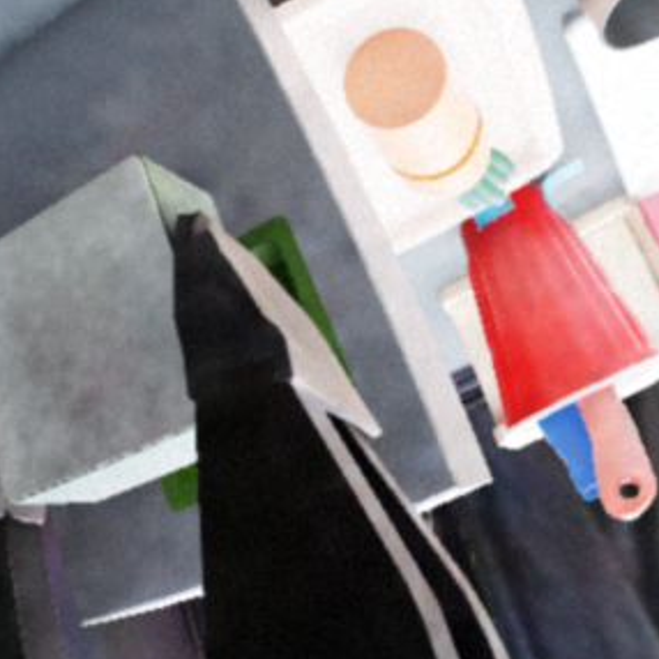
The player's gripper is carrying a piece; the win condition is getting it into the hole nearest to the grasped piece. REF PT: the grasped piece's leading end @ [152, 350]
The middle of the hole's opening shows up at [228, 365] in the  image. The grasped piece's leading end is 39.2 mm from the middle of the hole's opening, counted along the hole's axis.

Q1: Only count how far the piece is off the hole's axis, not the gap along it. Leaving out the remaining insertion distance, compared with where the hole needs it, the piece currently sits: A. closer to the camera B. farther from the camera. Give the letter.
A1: A
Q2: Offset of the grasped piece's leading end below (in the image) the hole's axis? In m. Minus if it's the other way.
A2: 0.0003
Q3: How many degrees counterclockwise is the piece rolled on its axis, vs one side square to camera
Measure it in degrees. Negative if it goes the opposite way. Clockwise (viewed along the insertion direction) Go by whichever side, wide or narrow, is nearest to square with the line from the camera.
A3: 34
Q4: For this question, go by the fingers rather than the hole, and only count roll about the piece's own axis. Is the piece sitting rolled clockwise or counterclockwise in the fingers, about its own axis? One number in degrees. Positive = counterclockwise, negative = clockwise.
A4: 4
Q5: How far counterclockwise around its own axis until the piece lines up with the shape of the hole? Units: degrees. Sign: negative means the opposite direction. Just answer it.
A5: 1
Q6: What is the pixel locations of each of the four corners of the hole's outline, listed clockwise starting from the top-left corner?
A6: [126, 319], [274, 236], [347, 417], [180, 490]
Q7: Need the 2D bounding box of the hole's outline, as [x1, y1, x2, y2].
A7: [126, 236, 347, 490]
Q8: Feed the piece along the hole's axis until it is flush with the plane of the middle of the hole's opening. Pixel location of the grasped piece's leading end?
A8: [259, 373]
